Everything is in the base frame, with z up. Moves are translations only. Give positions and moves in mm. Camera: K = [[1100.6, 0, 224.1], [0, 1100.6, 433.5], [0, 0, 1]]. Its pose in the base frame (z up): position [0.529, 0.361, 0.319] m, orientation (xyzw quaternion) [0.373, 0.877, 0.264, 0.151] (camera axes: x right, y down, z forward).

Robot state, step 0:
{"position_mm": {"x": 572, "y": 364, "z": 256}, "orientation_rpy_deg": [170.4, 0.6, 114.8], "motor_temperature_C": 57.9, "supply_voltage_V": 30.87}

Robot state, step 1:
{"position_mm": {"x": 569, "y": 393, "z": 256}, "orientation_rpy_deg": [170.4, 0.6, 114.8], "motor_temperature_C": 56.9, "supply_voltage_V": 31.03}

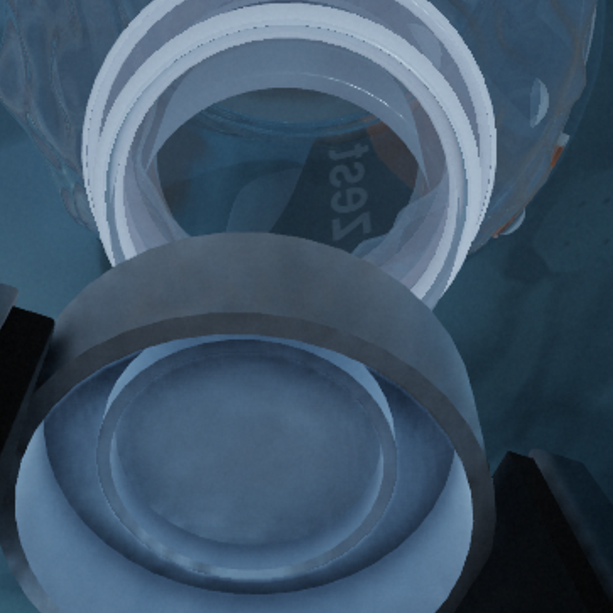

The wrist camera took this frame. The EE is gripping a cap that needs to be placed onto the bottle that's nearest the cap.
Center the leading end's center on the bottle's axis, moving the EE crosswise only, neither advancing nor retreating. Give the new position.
{"x": 562, "y": 389, "z": 256}
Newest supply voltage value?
31.03 V
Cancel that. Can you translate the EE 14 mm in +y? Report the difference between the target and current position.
{"x": 0, "y": 14, "z": 0}
